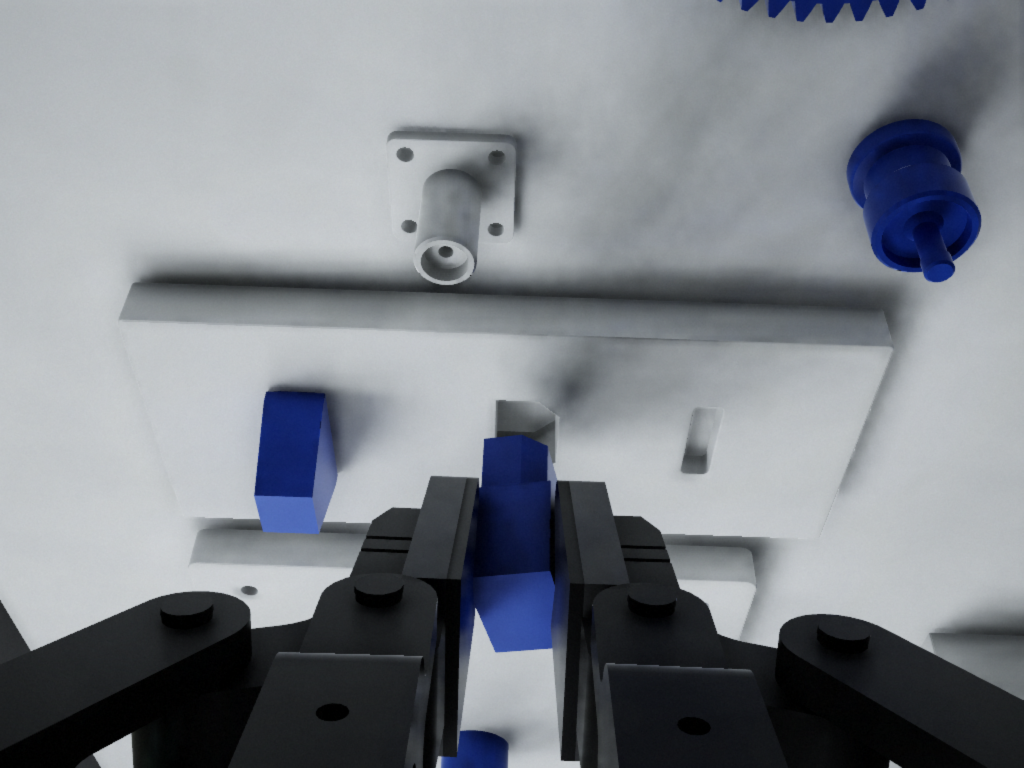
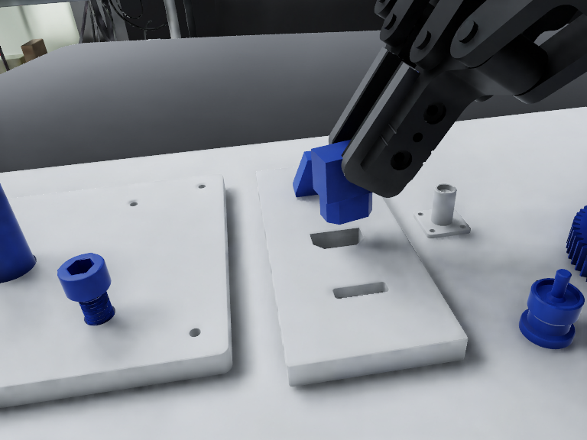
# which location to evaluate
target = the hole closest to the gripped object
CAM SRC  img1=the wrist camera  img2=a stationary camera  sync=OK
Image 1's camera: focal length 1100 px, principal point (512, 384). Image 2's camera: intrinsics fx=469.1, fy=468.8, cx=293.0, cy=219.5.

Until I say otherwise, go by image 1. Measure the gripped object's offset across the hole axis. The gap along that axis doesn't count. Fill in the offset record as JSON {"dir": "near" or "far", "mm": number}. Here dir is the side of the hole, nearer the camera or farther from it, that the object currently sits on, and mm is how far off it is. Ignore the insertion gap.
{"dir": "near", "mm": 4.0}

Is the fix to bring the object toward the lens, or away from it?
Away from the lens, 4.0 mm.

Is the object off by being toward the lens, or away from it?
Toward the lens, 4.0 mm.
